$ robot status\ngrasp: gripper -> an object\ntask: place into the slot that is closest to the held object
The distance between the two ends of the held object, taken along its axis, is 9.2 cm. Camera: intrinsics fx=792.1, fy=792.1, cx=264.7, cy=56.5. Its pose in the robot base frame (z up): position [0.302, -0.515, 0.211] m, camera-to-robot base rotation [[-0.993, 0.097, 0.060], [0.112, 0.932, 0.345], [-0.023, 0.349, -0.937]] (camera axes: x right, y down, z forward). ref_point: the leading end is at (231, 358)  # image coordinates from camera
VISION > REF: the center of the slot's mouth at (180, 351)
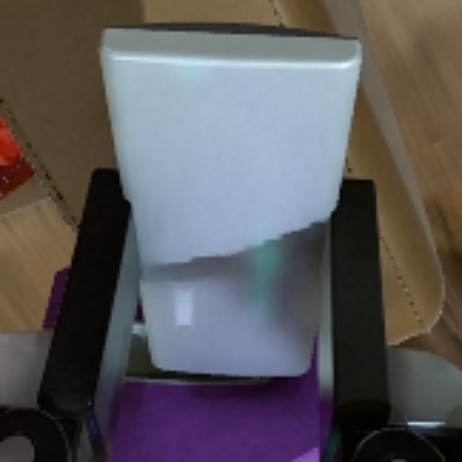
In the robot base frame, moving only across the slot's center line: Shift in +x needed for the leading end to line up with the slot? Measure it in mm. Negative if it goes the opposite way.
10.8

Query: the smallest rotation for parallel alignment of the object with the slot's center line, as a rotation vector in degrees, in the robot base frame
[0, 0, 1]

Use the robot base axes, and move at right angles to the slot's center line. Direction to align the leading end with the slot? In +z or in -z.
-z

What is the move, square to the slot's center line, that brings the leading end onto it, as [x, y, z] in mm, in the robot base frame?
[10.8, -3.1, -3.3]

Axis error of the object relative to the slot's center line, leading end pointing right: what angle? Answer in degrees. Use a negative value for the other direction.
-0.6

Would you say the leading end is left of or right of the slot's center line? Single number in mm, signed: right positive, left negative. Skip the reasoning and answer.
10.3

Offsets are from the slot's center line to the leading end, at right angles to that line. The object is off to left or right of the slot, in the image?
Right

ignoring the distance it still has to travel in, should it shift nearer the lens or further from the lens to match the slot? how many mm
further from the lens, 5.4 mm

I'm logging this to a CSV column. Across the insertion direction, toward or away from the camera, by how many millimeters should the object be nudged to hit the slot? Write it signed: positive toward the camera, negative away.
-5.4

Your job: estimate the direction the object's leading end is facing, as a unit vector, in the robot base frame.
[0.14, 0.90, -0.42]

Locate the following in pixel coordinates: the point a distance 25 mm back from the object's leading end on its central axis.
(230, 300)

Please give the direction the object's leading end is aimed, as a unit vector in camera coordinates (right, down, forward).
[-0.03, 0.70, 0.71]

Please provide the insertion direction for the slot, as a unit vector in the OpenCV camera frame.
[-0.02, 0.70, 0.71]

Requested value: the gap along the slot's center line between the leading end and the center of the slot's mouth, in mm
5.5

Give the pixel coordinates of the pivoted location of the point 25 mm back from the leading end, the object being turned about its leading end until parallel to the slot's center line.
(229, 300)

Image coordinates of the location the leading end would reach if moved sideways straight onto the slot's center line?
(179, 339)

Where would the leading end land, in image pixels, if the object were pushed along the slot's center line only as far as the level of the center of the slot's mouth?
(231, 369)
